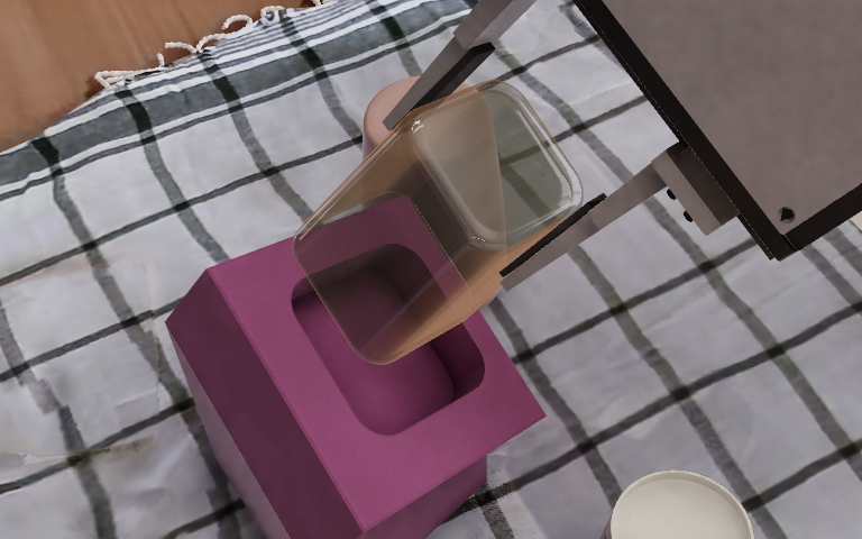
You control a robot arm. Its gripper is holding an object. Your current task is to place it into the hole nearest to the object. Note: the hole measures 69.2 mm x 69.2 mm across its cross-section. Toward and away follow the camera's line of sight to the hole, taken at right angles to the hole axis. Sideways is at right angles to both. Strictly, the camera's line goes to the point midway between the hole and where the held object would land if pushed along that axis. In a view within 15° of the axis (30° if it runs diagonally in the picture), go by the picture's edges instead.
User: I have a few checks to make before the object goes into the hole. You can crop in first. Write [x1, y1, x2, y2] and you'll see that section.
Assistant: [180, 49, 670, 539]
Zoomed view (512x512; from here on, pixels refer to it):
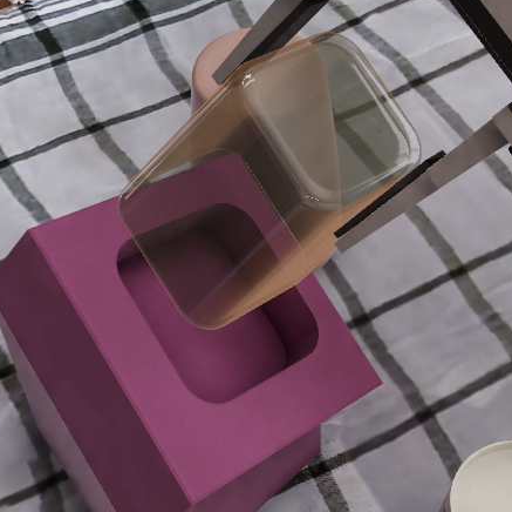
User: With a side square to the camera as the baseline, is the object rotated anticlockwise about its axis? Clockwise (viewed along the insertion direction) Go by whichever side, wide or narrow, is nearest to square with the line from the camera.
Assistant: no
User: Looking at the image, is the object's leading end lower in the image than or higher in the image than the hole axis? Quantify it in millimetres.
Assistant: 19.2 mm higher
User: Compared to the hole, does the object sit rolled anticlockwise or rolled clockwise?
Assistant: anticlockwise
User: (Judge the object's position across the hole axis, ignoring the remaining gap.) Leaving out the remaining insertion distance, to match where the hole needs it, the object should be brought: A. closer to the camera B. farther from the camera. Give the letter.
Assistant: A
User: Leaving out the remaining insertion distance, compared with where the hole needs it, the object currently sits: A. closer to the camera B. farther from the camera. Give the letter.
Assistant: B
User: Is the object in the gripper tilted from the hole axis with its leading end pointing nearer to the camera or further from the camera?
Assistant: further
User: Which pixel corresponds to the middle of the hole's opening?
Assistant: (221, 298)
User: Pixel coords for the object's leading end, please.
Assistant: (215, 234)
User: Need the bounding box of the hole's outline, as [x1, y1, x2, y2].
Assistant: [102, 194, 331, 416]
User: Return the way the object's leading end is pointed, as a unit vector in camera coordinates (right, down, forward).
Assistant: [-0.44, 0.41, 0.80]
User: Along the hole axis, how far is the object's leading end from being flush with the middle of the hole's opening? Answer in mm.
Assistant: 3.8 mm
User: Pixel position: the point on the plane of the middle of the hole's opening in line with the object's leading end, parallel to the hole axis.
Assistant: (210, 239)
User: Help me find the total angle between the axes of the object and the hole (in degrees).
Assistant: 6
